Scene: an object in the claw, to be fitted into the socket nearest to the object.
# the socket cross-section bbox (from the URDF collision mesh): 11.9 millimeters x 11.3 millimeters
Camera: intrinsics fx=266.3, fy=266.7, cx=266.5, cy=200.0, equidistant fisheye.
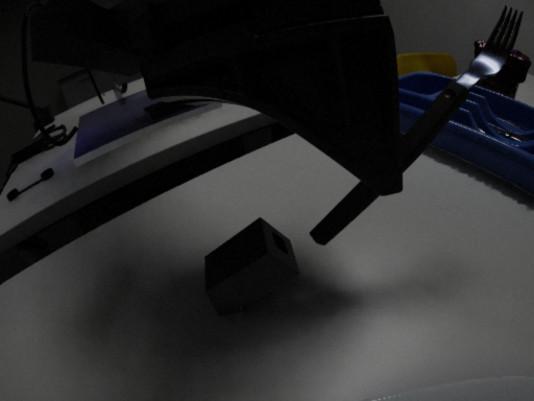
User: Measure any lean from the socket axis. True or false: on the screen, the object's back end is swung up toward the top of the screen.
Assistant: True
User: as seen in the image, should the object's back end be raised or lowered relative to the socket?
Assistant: it should be lowered.
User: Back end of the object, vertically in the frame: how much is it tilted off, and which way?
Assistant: 10°, up
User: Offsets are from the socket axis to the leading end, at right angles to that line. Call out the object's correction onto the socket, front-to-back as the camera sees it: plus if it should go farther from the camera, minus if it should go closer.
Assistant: -3.2 mm
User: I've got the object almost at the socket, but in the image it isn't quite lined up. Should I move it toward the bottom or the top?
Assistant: top
